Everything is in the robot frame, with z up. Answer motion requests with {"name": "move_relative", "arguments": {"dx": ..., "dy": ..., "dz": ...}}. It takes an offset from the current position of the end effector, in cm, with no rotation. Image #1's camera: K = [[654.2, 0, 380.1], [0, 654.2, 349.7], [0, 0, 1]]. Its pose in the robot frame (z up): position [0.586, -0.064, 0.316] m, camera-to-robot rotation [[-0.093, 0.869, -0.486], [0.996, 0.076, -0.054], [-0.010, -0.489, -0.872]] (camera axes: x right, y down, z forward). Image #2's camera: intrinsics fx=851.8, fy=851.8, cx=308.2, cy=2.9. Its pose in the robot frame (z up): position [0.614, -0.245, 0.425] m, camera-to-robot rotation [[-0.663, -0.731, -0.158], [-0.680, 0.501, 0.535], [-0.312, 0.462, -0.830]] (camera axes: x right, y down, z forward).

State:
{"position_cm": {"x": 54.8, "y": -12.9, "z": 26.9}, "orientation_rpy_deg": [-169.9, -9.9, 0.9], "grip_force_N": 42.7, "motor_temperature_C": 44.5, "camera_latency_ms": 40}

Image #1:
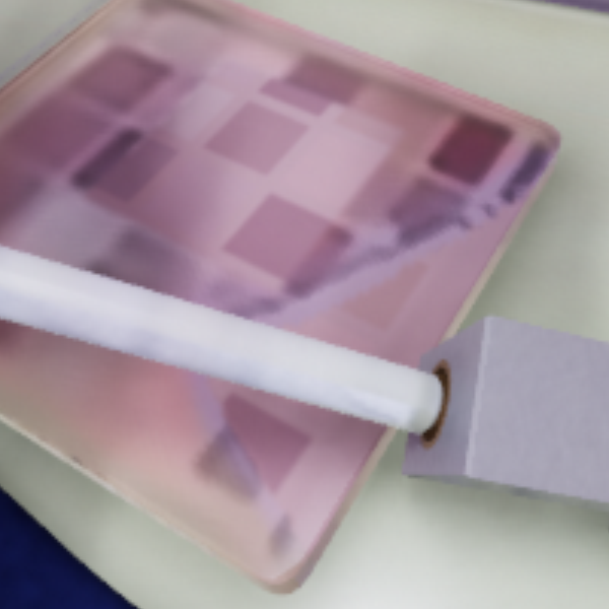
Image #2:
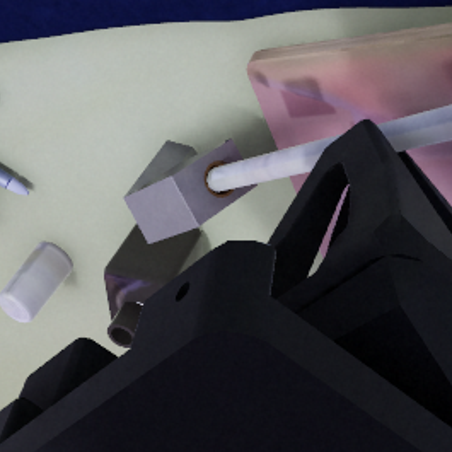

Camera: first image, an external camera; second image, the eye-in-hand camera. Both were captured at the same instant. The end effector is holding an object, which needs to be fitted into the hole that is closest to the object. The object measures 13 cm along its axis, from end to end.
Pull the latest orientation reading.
[-169.9, -9.9, 0.9]
